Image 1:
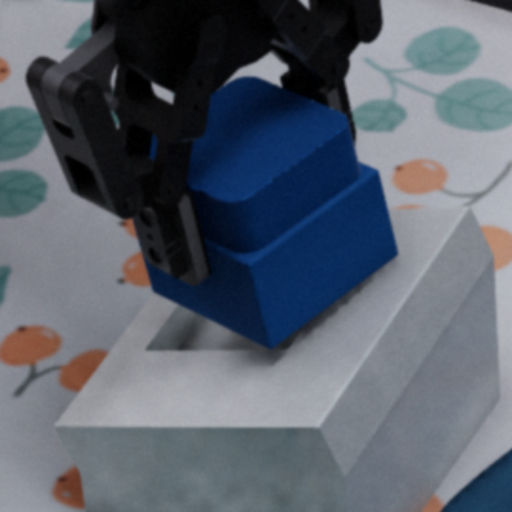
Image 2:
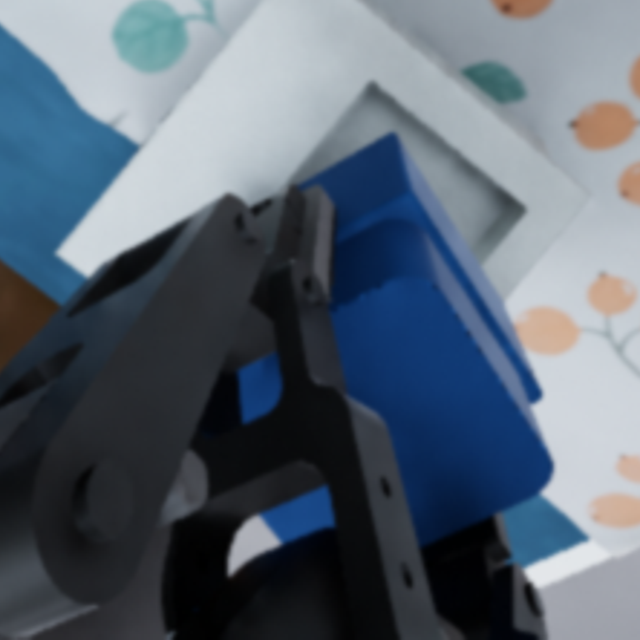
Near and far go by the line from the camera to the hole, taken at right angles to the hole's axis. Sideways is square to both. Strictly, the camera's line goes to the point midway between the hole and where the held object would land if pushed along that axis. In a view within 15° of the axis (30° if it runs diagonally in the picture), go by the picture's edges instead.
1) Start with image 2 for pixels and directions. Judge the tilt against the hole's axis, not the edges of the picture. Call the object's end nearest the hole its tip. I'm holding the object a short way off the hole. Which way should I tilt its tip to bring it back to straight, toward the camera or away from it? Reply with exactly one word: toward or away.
away
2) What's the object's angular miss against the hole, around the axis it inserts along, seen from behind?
18.0 degrees clockwise
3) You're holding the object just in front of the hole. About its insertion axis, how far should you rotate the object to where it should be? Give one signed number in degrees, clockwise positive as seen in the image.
-18.0°
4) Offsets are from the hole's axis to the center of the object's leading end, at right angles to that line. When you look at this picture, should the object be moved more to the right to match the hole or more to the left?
right
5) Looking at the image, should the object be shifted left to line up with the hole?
No
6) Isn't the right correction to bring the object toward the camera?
Yes
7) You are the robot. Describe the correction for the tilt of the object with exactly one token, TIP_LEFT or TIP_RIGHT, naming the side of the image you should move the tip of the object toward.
TIP_LEFT
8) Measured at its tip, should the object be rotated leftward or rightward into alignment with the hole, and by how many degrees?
Leftward, 9.1°
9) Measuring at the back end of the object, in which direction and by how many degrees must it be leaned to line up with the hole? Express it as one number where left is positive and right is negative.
-9.1°
